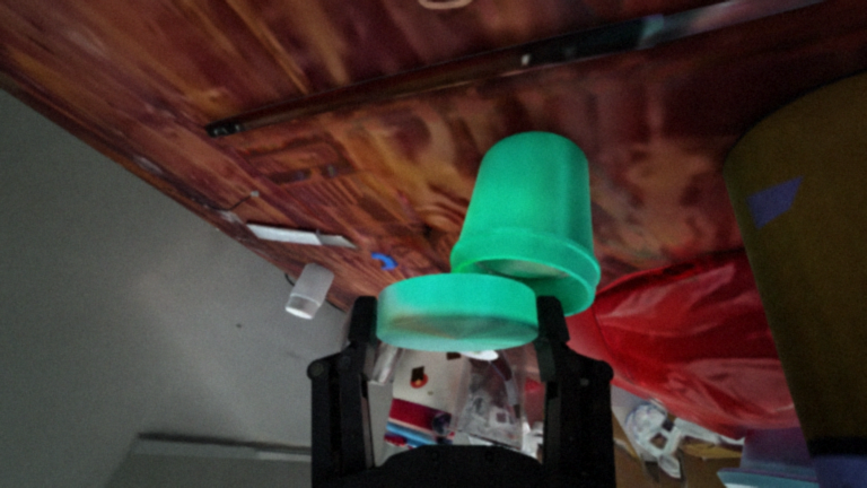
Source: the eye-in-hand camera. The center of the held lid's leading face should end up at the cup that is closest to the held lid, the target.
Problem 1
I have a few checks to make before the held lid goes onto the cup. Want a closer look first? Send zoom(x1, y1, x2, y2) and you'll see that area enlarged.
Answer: zoom(240, 18, 710, 488)
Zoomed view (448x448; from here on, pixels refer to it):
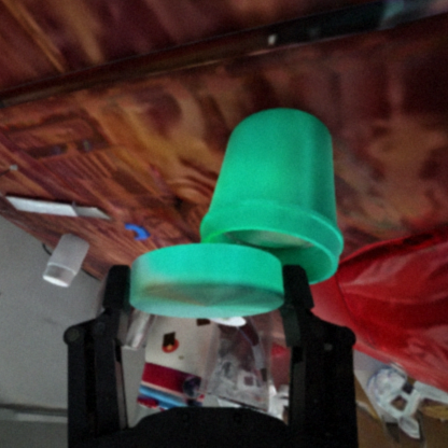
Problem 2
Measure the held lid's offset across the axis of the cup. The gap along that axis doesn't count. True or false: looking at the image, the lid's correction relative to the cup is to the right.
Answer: True
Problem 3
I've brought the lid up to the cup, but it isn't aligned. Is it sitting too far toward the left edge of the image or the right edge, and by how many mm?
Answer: The left edge, 25 mm
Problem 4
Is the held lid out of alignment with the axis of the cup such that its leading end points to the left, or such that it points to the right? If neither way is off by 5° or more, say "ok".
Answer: Left
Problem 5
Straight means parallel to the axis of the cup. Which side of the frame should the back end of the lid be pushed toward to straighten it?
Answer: Left
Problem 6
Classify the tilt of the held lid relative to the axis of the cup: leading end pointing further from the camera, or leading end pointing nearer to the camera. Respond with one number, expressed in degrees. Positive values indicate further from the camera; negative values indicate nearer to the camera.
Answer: -4.0
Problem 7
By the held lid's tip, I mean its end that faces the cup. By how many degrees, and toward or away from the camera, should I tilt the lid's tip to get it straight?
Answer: 4.0 degrees, away from the camera.
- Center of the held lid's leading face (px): (204, 271)
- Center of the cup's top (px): (263, 261)
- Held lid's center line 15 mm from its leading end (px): (205, 305)
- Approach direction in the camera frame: [0.24, -0.83, 0.50]
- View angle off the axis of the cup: 65.5°
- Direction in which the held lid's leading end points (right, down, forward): [0.01, -0.88, 0.47]
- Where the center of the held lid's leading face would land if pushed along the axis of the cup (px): (209, 250)
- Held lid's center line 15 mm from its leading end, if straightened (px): (197, 304)
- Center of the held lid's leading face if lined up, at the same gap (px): (261, 283)
